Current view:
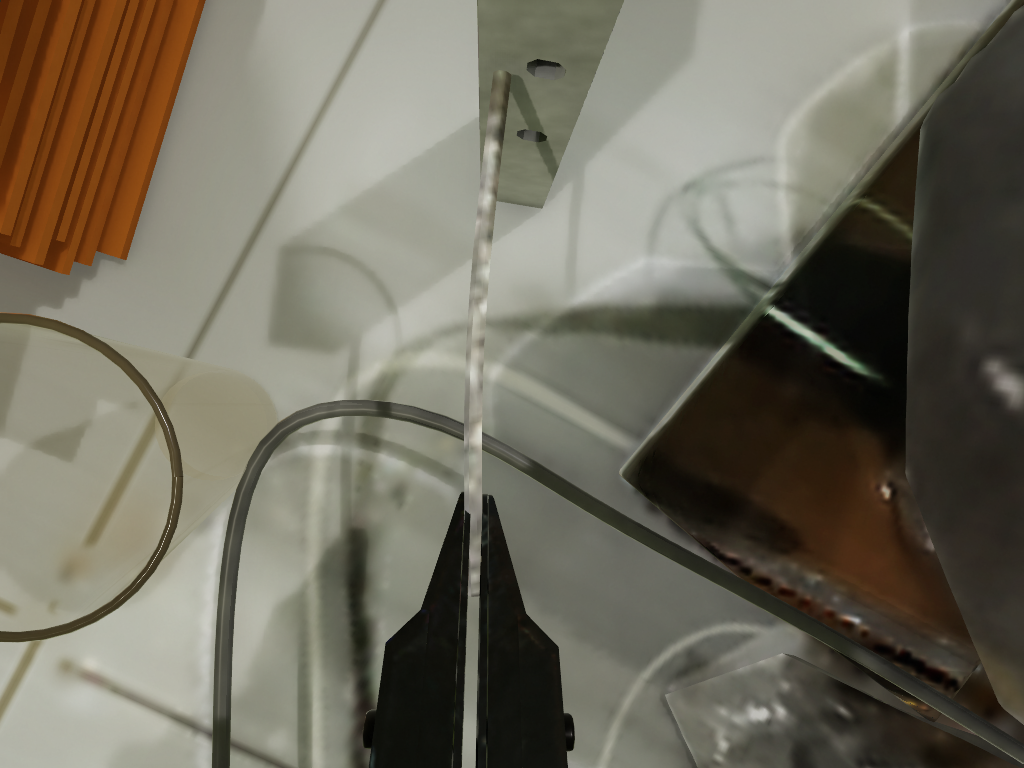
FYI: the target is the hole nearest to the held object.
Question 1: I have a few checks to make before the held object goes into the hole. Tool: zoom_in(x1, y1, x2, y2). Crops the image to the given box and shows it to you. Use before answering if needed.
zoom_in(410, 0, 660, 250)
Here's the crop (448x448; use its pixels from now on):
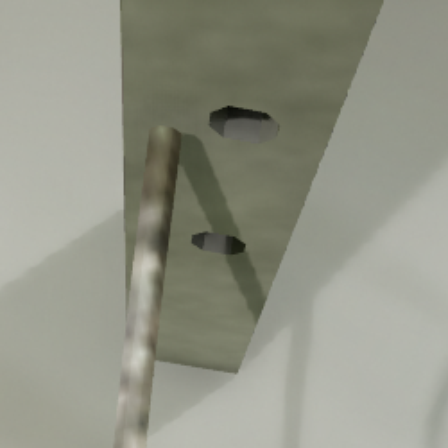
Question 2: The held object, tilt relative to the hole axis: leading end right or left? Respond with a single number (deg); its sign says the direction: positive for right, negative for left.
-5.6
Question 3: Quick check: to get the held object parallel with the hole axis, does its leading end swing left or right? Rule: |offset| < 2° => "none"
right
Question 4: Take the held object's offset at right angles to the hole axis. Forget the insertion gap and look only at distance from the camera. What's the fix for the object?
Move it away from the camera.
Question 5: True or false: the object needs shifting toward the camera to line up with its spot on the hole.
False
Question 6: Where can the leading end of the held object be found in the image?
[165, 133]
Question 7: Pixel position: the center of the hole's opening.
[244, 125]
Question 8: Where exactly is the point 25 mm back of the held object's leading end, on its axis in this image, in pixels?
[153, 367]
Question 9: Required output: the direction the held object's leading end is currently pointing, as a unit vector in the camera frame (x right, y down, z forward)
[0.05, -1.00, -0.04]
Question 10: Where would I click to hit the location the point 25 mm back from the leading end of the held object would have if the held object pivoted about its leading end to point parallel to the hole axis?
[131, 364]
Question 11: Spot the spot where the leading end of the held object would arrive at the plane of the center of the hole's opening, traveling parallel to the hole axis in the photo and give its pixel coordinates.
[169, 104]
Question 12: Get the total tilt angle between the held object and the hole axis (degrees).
5.6°
